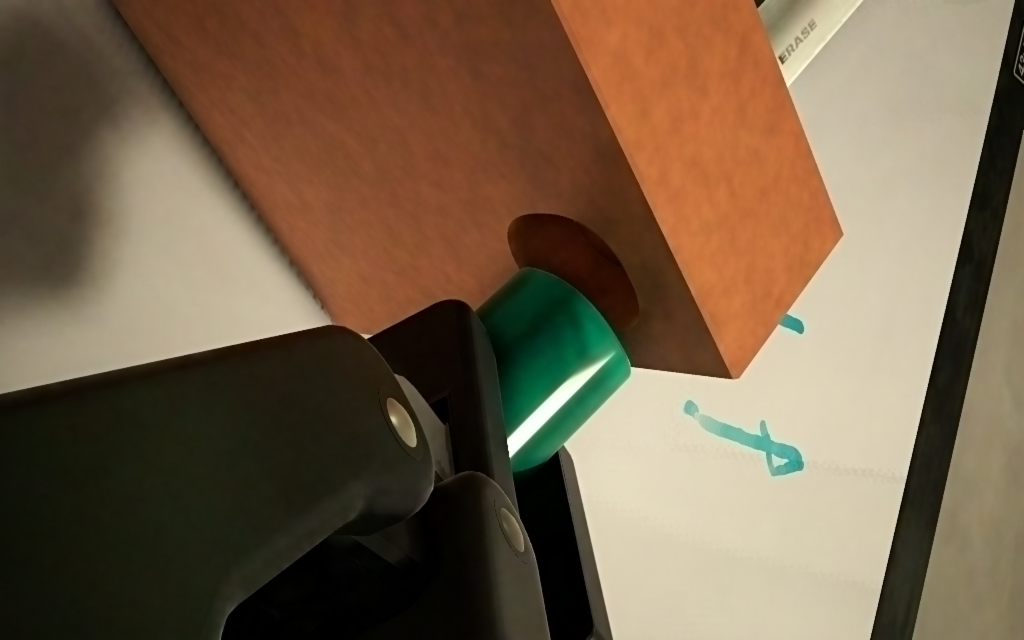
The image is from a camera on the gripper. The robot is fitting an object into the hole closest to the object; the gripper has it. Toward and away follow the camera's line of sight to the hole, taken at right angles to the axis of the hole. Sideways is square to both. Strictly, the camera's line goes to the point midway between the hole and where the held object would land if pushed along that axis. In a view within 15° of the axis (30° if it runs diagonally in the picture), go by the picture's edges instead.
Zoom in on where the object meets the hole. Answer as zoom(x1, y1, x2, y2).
zoom(470, 210, 750, 490)
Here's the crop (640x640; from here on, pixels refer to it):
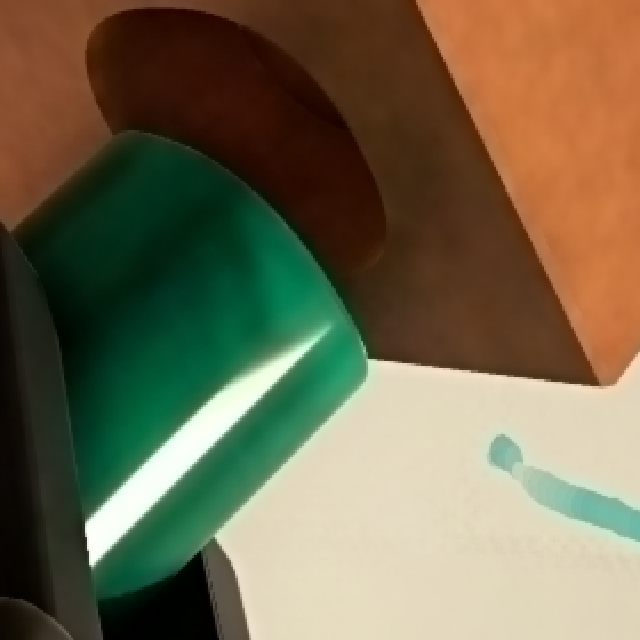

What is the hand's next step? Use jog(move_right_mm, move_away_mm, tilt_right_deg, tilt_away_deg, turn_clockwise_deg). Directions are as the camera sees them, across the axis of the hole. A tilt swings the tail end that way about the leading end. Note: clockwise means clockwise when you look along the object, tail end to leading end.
jog(-4.4, -1.8, 5, -13, 0)

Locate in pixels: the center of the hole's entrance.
x=232, y=146

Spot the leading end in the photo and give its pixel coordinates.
x=240, y=256

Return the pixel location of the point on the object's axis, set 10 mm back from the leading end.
x=114, y=378

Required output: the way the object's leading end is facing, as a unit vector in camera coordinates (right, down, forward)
[0.70, -0.66, 0.28]

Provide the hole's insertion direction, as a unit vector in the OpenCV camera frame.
[0.59, -0.65, 0.48]

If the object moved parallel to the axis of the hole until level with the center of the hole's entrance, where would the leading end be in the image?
x=280, y=211

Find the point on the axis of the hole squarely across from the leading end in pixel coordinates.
x=192, y=191

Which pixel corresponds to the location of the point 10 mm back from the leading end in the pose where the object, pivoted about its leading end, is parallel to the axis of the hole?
x=135, y=378
